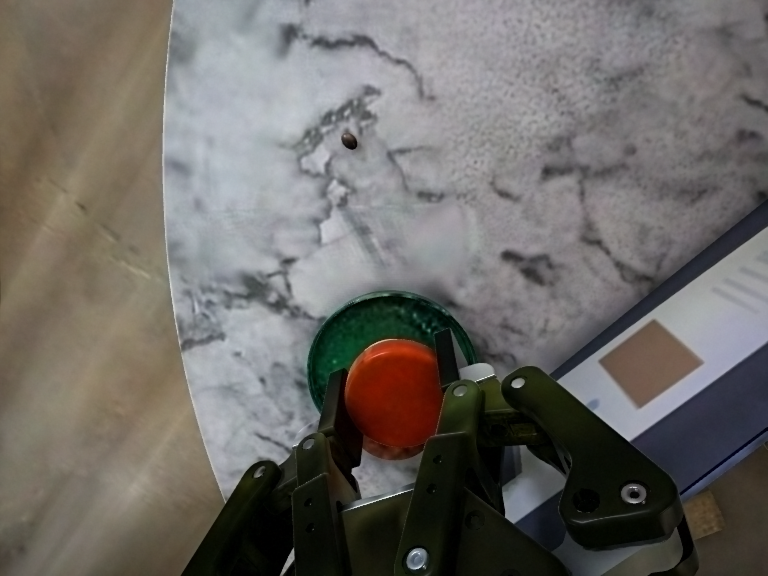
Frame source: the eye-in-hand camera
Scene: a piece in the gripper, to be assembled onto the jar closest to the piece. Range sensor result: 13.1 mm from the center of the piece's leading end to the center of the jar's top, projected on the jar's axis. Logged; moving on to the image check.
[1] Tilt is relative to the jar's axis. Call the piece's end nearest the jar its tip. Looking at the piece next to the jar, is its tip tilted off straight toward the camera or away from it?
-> Its tip is tilted off toward the camera.
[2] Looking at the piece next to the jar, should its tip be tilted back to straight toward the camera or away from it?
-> Its tip should be tilted back away from the camera.
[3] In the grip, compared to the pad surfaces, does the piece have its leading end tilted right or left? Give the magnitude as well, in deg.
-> 0.8° left
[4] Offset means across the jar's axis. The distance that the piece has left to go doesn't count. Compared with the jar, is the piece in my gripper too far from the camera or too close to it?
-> It's too close to the camera.
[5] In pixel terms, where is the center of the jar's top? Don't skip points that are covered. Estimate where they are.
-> [393, 419]
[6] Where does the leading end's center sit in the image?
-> [399, 387]
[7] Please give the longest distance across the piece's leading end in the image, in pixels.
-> 107
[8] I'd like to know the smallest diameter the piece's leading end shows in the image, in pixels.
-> 94
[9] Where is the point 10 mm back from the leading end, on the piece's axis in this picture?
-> [398, 401]
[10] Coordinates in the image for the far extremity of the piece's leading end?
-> [397, 433]
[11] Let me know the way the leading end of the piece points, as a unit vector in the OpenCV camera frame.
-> [0.07, -0.33, 0.94]
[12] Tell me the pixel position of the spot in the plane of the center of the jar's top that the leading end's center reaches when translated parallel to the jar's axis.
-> [400, 375]
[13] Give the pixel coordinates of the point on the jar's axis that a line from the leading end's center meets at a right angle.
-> [392, 435]
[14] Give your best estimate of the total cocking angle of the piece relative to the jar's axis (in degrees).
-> 6.6
